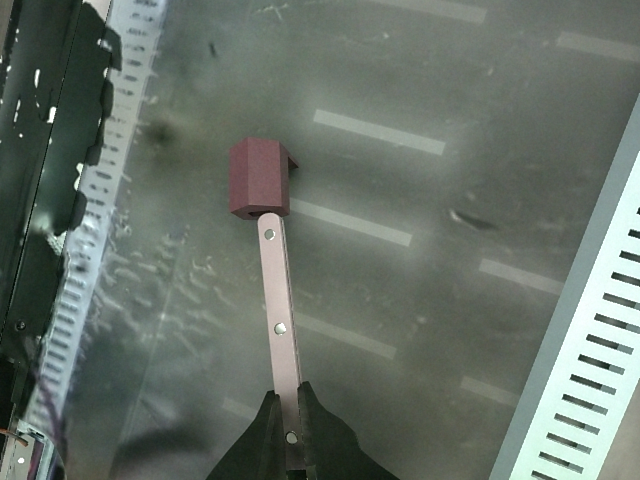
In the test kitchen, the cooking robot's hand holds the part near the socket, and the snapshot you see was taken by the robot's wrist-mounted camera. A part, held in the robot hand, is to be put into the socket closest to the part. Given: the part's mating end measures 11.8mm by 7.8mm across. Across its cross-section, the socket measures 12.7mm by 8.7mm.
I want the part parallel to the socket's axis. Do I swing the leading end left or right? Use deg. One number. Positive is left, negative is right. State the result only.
-4
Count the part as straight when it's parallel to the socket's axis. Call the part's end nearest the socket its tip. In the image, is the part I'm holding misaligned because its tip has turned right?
No
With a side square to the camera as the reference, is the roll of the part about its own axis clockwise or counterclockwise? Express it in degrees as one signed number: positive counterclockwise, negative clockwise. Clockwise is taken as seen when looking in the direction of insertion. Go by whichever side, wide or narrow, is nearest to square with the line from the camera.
+19
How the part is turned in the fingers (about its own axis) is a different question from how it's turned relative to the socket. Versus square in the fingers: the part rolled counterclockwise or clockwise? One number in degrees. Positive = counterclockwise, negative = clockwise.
+15
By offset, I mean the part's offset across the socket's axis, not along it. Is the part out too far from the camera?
No
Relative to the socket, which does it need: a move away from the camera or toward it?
away
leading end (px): (270, 214)
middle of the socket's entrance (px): (261, 213)
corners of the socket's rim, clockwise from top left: (246, 212), (269, 210), (274, 214), (253, 216)
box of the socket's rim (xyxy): [246, 210, 274, 216]
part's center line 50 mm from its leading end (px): (280, 313)
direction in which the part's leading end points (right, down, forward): [-0.14, -0.97, 0.19]
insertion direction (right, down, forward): [-0.06, -0.98, 0.19]
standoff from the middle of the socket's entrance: 2.8 mm
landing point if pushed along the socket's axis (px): (269, 209)
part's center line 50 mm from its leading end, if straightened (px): (272, 314)
